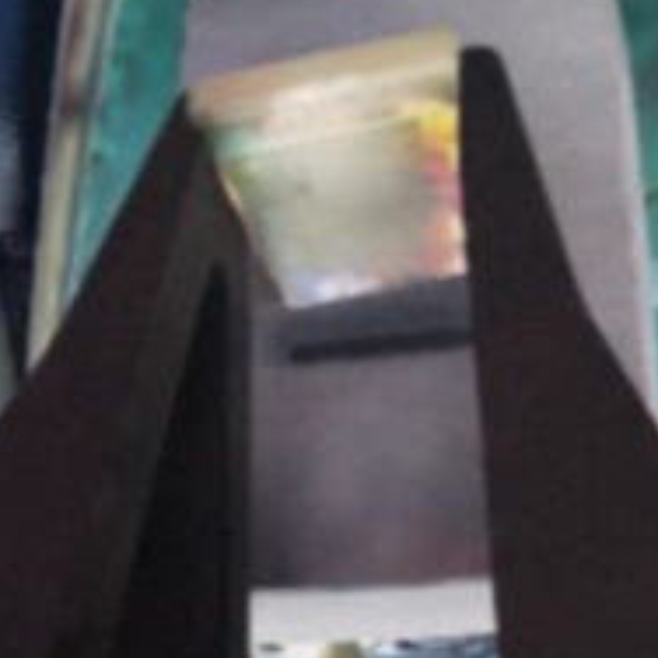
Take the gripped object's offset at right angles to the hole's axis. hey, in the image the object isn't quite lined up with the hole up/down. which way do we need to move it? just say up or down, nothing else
down
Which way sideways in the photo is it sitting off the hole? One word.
right
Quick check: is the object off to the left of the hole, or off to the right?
It's off to the right.
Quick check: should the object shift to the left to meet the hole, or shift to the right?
It should shift to the left.
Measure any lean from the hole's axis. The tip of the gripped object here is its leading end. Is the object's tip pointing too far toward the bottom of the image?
Yes
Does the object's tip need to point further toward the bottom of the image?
No
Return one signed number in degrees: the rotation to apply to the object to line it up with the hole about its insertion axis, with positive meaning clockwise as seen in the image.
7.3
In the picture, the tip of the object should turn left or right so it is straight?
right
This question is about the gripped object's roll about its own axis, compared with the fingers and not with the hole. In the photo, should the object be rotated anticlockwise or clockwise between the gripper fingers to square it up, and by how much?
It should be rotated 6.5° clockwise between the fingers.
